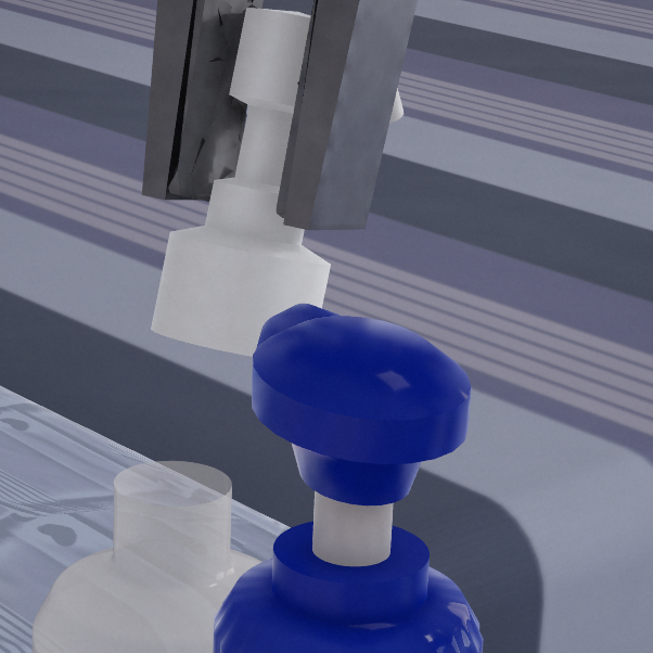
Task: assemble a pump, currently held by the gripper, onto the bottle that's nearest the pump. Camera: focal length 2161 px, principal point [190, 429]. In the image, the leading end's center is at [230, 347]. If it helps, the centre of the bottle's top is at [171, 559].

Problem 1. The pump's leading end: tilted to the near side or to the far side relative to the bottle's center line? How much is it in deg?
15.0 deg to the near side
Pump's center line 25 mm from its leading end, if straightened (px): [234, 188]

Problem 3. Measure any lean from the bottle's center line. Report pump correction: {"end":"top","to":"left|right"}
{"end":"top","to":"left"}

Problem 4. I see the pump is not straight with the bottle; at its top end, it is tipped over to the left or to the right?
It is tipped to the right.
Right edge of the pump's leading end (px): [309, 366]
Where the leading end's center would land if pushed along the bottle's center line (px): [223, 581]

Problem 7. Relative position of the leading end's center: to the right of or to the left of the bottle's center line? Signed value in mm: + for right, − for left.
+8.5

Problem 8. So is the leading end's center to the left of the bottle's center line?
No
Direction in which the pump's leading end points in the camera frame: [-0.22, 0.97, 0.11]

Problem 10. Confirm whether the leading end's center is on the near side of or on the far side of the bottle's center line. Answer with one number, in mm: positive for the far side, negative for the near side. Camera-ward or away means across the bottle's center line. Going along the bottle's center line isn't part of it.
-7.6

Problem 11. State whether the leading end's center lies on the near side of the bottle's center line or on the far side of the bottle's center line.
Near side
